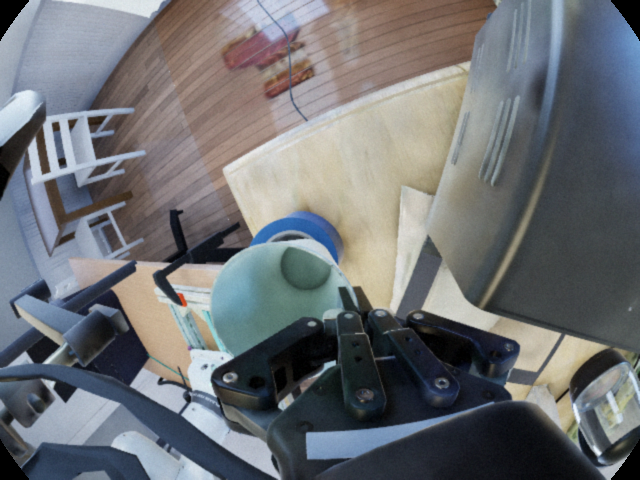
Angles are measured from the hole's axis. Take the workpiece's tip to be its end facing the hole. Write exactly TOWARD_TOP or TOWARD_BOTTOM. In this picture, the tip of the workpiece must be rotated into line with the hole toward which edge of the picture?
TOWARD_BOTTOM
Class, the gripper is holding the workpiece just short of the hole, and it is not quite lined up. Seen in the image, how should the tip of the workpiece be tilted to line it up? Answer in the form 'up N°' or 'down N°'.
down 13.8°
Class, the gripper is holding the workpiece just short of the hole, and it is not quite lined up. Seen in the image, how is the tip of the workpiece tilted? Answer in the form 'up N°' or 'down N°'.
up 13.8°
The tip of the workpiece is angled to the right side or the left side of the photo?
It is angled to the right side.
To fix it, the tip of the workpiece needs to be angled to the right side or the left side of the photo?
It needs to be angled to the left side.
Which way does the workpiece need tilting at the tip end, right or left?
Left
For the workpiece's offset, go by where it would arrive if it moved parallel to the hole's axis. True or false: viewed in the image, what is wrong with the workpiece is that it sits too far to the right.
True
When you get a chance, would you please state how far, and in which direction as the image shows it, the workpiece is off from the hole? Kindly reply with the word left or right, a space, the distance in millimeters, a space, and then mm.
right 15.4 mm
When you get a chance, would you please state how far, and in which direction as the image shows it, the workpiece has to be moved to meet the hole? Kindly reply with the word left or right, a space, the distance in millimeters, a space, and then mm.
left 15.4 mm
